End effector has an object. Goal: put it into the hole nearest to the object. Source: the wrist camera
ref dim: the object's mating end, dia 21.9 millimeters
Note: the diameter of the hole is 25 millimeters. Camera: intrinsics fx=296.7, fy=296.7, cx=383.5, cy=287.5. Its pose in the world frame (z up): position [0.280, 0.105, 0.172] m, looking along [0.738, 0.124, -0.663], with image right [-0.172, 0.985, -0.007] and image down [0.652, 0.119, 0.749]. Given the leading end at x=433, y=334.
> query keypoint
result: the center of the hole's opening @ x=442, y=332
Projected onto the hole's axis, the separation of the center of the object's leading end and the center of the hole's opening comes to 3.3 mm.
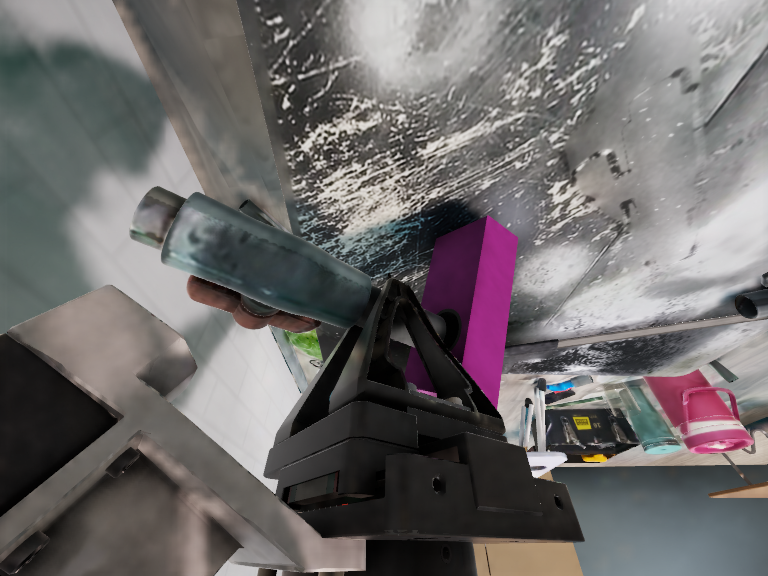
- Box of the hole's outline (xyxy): [427, 311, 458, 353]
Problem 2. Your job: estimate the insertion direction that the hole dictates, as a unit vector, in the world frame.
[0.44, 0.90, 0.00]
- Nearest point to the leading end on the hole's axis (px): x=438, y=330
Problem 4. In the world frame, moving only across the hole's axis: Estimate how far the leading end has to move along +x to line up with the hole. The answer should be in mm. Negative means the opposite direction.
-3.6
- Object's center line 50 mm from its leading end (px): x=358, y=302
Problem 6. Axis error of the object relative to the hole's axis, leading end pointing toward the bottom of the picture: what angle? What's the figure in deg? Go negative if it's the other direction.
-0.7
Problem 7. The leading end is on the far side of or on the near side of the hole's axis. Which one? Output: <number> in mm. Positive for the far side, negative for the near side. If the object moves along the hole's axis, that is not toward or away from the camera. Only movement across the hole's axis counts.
2.7
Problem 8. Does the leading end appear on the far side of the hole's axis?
Yes
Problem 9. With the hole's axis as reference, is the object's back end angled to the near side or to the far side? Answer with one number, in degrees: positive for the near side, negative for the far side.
-0.2
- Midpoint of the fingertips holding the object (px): x=383, y=299
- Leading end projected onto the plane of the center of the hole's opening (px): x=437, y=335
